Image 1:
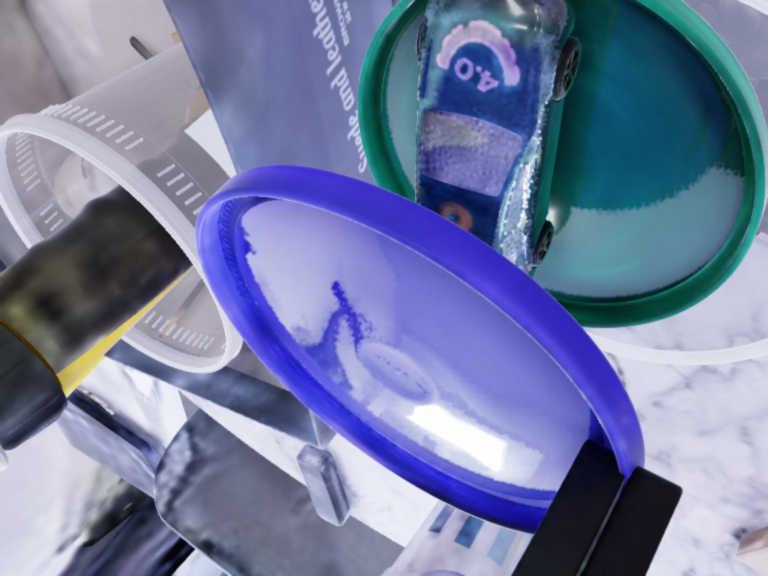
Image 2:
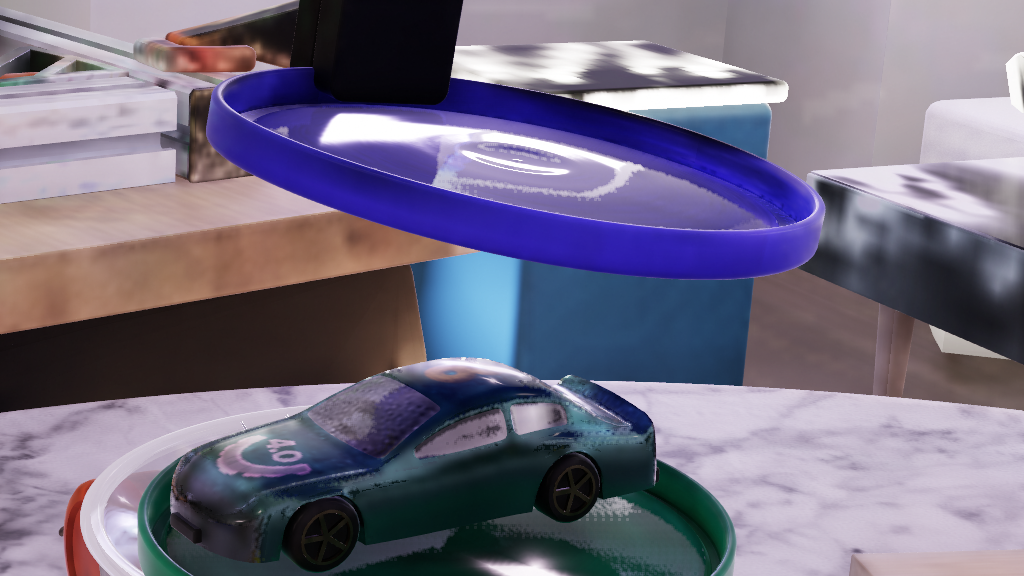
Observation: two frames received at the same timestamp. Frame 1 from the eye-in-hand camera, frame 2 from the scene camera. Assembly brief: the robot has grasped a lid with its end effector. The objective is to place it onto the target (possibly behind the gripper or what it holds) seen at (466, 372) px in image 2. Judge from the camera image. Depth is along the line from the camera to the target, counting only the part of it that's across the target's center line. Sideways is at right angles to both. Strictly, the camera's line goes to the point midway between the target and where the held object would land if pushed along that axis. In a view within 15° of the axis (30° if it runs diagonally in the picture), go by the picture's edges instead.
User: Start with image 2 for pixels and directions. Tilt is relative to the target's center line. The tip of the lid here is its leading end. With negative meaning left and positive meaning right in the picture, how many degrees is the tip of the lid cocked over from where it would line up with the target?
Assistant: -7°

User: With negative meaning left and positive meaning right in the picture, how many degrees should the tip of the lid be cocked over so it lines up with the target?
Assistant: 7°

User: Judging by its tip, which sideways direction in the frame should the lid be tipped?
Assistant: Right

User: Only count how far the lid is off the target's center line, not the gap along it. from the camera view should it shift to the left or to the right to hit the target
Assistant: to the left

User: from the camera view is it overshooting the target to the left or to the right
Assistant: to the right

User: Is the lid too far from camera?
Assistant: Yes

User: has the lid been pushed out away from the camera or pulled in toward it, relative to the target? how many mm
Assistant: pushed out away from the camera, 9.1 mm
